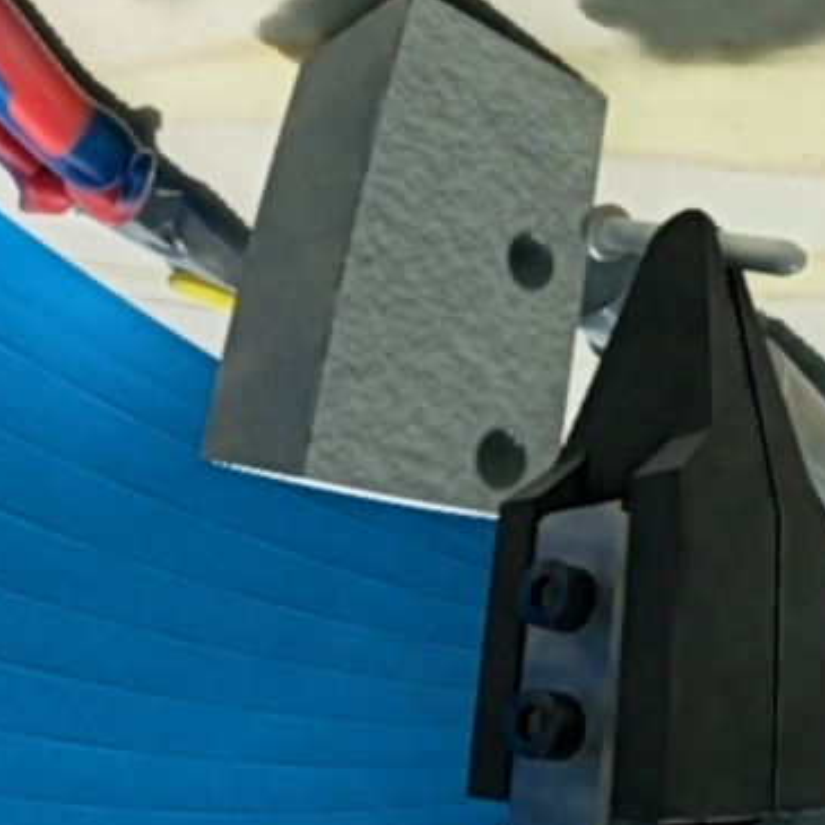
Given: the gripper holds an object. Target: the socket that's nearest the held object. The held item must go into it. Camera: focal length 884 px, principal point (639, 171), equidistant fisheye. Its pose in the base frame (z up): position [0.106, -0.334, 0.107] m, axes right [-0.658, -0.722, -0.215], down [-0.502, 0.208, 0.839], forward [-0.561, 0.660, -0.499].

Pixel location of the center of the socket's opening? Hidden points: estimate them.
(531, 261)
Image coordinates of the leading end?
(597, 230)
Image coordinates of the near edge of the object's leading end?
(574, 234)
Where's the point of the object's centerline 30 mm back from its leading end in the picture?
(786, 258)
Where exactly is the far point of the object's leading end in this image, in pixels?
(619, 226)
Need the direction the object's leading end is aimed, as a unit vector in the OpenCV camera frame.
[-0.65, -0.04, 0.76]
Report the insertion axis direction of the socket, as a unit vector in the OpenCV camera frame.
[-0.72, 0.21, 0.66]
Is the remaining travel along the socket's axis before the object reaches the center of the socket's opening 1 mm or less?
no
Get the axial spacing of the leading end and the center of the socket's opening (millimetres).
15.3 mm
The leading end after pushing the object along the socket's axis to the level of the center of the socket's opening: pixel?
(519, 248)
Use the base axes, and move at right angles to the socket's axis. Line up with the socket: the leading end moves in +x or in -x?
-x
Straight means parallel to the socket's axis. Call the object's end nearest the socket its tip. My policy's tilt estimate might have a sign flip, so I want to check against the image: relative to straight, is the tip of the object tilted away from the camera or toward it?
The tip is tilted away from the camera.
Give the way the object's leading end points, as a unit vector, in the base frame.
[0.02, 0.96, -0.28]
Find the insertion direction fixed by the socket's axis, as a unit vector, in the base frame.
[0.00, 1.00, 0.00]
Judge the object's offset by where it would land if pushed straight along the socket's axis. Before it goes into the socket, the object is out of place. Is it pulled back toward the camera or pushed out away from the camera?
Pulled back
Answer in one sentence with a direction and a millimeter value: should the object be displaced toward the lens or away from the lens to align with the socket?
It should be displaced 1.7 mm away from the lens.
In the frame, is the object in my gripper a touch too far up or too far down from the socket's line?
up
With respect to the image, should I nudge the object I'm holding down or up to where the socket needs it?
down
